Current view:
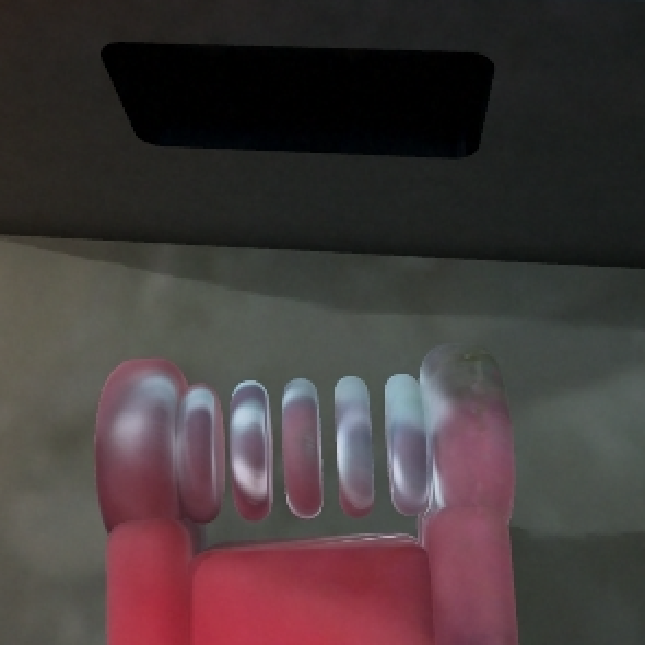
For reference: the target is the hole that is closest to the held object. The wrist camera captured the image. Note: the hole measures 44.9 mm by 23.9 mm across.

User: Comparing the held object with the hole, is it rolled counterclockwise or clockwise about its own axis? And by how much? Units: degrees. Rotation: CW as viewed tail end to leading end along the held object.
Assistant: Clockwise, 1°
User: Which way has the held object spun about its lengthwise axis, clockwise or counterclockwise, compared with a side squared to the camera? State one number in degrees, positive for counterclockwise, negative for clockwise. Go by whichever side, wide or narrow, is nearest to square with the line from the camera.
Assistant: 3
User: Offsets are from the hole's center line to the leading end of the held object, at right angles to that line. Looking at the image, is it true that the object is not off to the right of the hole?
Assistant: No
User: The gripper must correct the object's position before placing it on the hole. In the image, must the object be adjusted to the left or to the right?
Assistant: To the left
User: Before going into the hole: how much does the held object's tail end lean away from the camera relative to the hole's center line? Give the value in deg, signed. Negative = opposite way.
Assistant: 11
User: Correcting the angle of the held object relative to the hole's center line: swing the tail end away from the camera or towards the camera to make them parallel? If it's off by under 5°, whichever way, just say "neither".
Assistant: Towards
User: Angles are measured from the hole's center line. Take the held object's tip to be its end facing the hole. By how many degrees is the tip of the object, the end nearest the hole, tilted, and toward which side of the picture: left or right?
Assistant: 8° to the left
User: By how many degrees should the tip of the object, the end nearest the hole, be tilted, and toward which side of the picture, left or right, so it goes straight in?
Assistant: 8° to the right
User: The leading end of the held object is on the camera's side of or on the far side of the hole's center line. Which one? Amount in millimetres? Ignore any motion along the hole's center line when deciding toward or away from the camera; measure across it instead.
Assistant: Far side, 0.3 mm
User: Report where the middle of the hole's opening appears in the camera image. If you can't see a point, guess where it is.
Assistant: (298, 104)
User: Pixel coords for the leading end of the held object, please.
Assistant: (300, 351)
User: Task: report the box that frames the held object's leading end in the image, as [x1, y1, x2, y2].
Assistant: [113, 338, 489, 362]
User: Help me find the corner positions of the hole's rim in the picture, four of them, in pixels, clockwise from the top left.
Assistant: (93, 40), (498, 52), (476, 159), (140, 145)
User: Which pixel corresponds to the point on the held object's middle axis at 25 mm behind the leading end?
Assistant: (311, 588)
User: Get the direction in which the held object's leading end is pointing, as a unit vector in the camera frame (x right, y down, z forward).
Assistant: [-0.04, -0.98, 0.18]
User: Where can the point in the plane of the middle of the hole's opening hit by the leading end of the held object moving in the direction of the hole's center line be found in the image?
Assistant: (322, 108)
